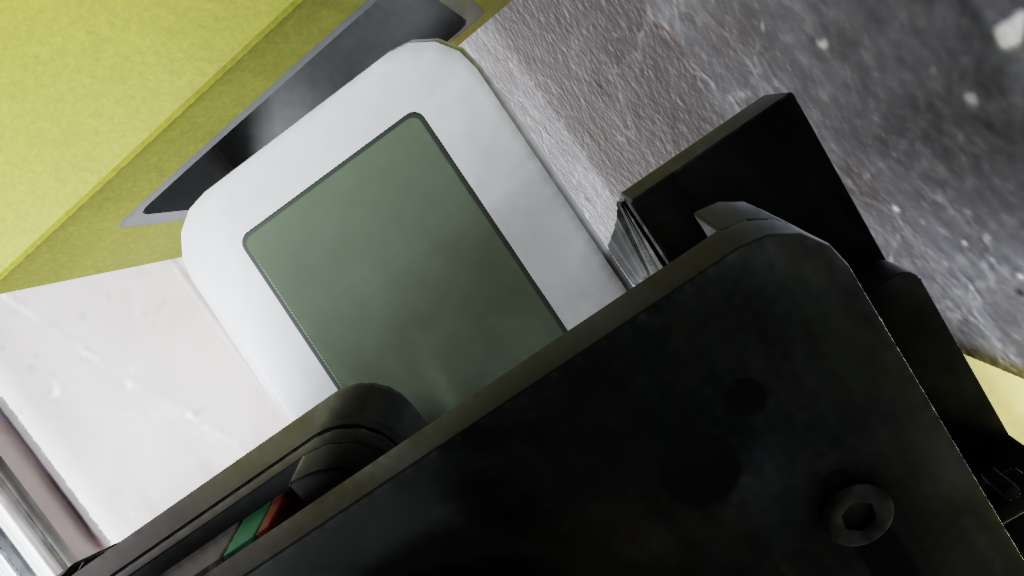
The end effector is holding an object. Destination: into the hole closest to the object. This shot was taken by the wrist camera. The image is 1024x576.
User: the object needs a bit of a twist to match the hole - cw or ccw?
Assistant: ccw
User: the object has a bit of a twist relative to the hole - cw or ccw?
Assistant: cw
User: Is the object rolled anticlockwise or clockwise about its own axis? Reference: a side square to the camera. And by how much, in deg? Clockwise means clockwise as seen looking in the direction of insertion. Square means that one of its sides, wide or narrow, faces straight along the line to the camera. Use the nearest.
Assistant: 14° anticlockwise
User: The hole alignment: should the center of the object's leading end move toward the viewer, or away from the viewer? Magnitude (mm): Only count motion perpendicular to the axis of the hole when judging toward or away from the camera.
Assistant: 0.8 mm toward
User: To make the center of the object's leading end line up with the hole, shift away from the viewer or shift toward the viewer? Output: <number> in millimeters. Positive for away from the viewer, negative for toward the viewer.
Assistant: -0.8
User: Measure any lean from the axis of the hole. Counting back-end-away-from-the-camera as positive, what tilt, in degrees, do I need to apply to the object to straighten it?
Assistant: 2 degrees
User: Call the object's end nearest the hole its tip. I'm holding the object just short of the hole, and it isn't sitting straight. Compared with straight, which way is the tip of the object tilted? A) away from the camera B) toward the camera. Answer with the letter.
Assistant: A
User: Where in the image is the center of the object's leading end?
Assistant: [332, 135]
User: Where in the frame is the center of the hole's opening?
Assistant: [315, 111]
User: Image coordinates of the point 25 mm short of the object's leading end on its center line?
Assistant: [392, 226]
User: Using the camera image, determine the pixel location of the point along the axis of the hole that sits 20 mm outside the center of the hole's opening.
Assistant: [366, 183]
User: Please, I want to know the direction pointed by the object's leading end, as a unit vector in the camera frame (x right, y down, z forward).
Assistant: [-0.56, -0.83, 0.01]
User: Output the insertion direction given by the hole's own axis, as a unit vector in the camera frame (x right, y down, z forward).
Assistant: [-0.58, -0.81, -0.02]
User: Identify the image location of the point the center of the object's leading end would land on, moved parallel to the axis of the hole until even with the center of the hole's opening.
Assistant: [315, 112]
